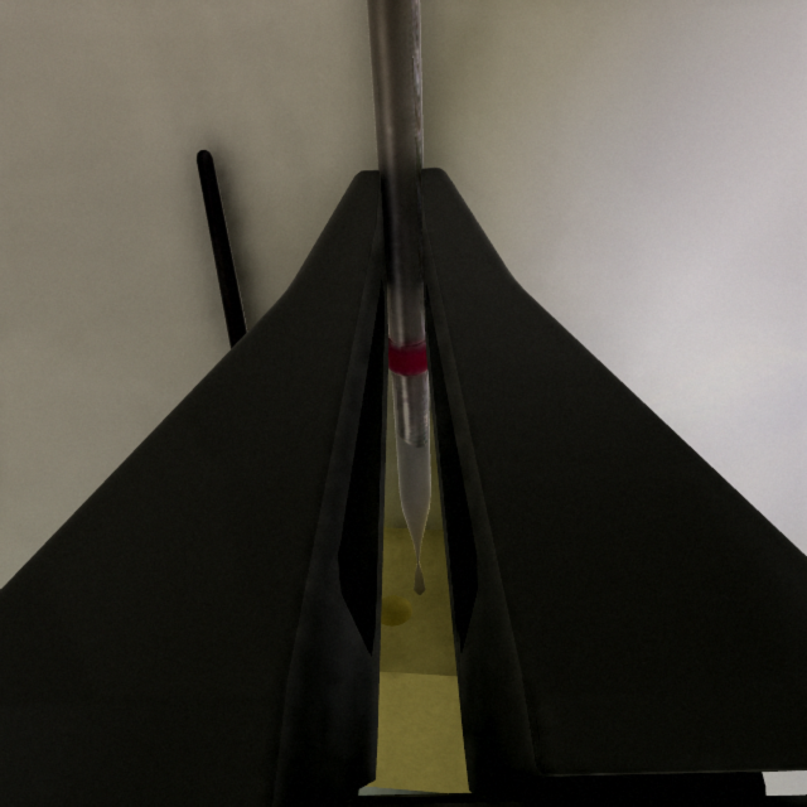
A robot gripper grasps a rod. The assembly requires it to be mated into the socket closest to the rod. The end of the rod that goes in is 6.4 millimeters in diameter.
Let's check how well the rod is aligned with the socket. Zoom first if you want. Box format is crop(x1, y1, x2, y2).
crop(370, 480, 530, 640)
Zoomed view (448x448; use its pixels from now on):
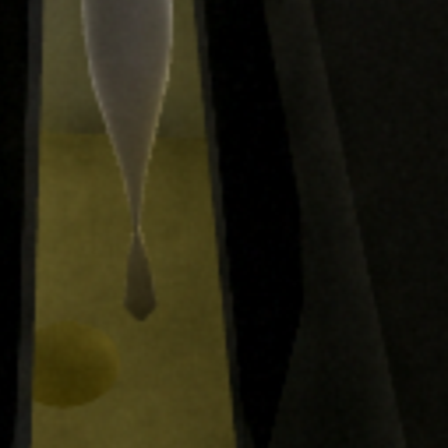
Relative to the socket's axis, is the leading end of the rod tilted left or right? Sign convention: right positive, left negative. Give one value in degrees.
+1
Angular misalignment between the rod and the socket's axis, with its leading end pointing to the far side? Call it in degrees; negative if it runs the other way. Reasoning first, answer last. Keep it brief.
Leading end at (140, 318)
30 mm back along its center line: (129, 83)
If it were straight, that would be at (131, 43)
The difference has a component of 36.7 px to the near side
At about 8.71 px/mm, that's 36.7 / 8.71 = 4.2 mm
Its rear end leans asin(4.2 / 30) = 8° that way, so its leading end points to the far side
=> +8
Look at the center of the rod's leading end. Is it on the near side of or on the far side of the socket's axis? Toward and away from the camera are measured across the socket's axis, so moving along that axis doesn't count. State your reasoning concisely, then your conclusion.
Leading end at (140, 318), socket at (66, 363)
Gap along the axis ≈ 2.1 mm
Pushed straight in, it lands at (141, 335)
Its miss has a component of 24.3 px to the far side
Scale that way ≈ 9.28 px/mm
Offset = 24.3 / 9.28 = 2.6 mm
=> Far side
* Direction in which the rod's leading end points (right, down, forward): [0.04, 0.77, 0.64]
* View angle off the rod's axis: 34°
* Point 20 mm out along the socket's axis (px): (54, 189)
